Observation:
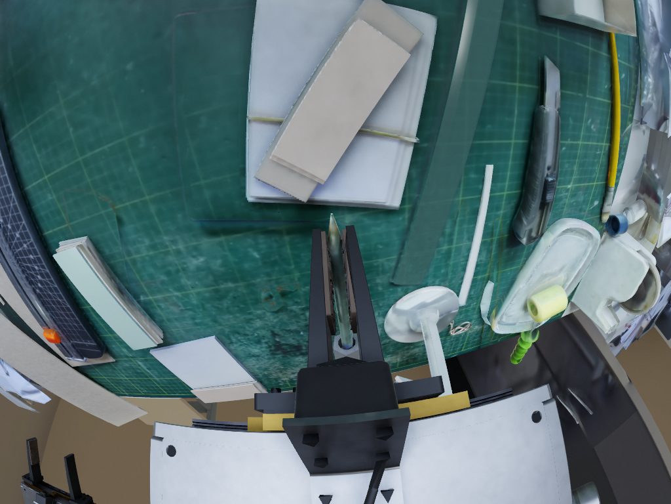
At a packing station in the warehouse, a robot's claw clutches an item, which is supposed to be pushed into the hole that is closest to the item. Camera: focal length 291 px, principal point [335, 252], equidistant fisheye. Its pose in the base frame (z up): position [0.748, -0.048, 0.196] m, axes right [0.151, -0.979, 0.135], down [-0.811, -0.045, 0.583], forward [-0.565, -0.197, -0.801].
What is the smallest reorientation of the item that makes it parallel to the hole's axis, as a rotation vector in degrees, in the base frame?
[-3, 10, 0]

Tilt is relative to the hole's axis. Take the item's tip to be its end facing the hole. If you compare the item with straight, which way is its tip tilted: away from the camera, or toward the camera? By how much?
Away from the camera, 11 degrees

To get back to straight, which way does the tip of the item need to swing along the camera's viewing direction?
Toward the camera

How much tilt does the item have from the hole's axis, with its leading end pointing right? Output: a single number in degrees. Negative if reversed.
0

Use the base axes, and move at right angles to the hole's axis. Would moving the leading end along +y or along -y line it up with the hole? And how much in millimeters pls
0 mm

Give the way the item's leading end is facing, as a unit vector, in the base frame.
[-0.95, -0.26, -0.19]

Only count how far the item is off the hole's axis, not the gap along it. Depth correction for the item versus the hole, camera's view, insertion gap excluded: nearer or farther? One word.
farther

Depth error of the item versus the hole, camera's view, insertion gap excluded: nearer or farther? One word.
nearer

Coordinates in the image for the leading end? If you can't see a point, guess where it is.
[347, 344]

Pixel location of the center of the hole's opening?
[346, 342]

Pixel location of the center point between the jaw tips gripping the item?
[335, 244]

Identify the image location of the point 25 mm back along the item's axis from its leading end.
[345, 331]

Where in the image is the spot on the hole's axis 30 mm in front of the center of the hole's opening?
[343, 320]

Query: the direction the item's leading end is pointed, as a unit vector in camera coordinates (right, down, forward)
[0.08, 0.67, 0.74]

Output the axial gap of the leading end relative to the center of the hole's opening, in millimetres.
1

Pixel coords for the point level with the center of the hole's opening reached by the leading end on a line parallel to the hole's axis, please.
[347, 344]

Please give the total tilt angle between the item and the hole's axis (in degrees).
11
